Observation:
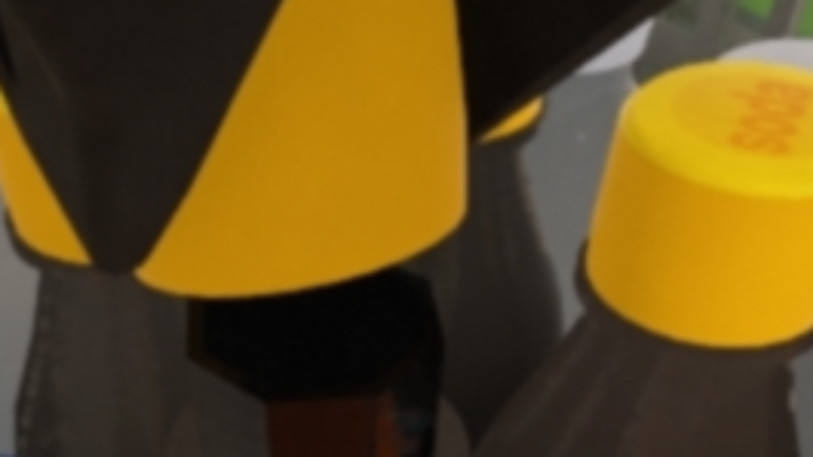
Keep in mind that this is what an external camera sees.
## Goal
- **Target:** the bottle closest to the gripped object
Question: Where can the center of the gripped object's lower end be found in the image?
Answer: [297, 228]

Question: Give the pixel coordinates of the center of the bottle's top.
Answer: [312, 318]

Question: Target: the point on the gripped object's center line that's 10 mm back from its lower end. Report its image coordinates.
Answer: [272, 93]

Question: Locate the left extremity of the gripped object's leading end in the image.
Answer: [133, 258]

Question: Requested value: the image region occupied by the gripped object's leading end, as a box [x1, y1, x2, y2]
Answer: [132, 175, 466, 296]

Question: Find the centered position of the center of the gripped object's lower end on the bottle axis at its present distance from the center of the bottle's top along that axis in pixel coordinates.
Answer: [309, 250]

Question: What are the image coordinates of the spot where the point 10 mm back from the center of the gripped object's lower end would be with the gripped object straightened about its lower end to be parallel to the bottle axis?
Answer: [291, 101]

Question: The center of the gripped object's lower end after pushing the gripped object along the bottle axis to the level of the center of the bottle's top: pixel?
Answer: [300, 296]

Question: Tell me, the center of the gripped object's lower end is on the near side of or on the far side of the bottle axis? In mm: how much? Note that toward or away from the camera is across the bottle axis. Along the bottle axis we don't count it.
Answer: Far side, 3.2 mm

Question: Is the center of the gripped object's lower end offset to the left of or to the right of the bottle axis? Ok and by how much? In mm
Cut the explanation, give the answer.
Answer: Left, 0.9 mm

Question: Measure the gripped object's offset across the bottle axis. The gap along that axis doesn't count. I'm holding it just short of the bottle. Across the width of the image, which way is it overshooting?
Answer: To the left.

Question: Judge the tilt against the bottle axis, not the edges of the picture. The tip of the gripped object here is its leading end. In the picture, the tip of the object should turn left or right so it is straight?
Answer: left

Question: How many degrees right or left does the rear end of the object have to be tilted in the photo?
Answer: 8° right.

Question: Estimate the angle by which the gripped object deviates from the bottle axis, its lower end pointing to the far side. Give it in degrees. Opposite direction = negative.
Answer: -13

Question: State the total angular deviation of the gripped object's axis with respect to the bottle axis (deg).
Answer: 15°
